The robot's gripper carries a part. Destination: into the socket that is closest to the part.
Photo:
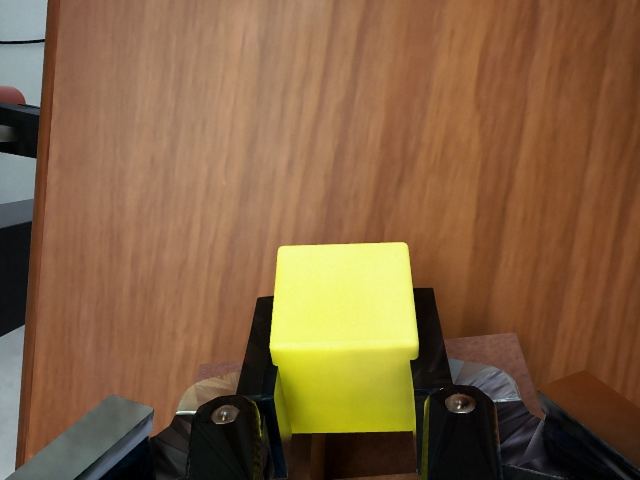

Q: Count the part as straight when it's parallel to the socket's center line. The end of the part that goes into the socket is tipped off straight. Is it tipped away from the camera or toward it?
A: away
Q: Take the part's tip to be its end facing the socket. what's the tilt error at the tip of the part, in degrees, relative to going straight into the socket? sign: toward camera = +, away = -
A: -11°
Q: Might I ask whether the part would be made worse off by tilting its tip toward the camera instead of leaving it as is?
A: No
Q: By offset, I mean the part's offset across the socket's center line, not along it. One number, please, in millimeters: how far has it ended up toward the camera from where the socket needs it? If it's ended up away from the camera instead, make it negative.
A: -1.6 mm
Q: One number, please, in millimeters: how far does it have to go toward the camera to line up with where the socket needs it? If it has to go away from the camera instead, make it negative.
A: +1.6 mm
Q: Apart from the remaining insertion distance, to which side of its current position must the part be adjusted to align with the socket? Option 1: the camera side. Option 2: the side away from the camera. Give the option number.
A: 1
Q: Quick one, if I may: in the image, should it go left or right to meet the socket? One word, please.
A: right
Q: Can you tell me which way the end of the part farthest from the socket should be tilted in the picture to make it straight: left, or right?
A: Left
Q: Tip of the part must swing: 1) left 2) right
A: 2
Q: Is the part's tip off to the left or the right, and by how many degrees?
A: The left, 5°
